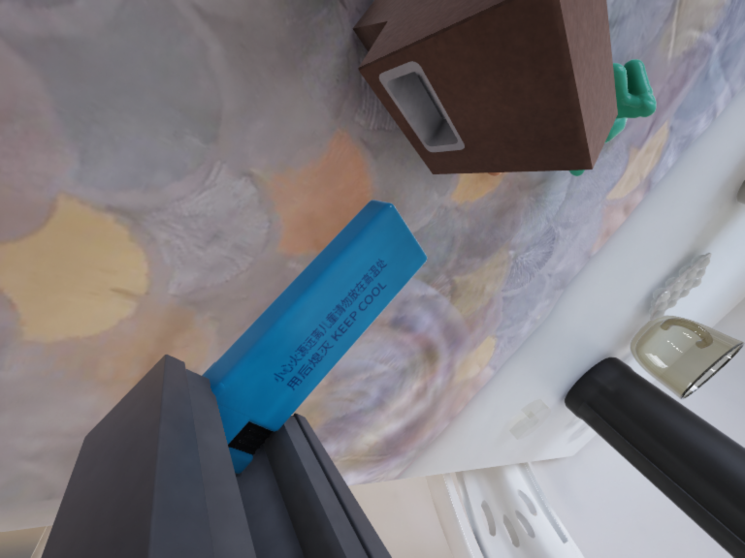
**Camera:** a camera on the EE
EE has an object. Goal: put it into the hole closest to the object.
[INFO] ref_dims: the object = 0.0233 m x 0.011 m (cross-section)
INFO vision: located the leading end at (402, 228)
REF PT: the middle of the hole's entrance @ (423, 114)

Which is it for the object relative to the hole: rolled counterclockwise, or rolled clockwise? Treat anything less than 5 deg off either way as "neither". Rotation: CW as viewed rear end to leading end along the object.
neither
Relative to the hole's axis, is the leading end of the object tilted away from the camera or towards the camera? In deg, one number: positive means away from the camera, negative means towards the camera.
0
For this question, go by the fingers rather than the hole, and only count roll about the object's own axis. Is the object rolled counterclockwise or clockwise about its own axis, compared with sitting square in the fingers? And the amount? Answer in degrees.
Counterclockwise, 2 deg
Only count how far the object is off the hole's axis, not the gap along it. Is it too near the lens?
No
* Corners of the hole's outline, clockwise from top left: (384, 82), (418, 70), (459, 143), (428, 147)
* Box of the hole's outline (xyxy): [384, 70, 459, 147]
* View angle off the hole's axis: 53 deg
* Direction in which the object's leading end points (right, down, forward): [0.66, -0.73, 0.16]
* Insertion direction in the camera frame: [0.48, -0.87, 0.14]
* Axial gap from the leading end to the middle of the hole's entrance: 31.1 mm
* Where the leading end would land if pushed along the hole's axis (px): (448, 143)
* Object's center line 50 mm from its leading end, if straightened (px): (316, 385)
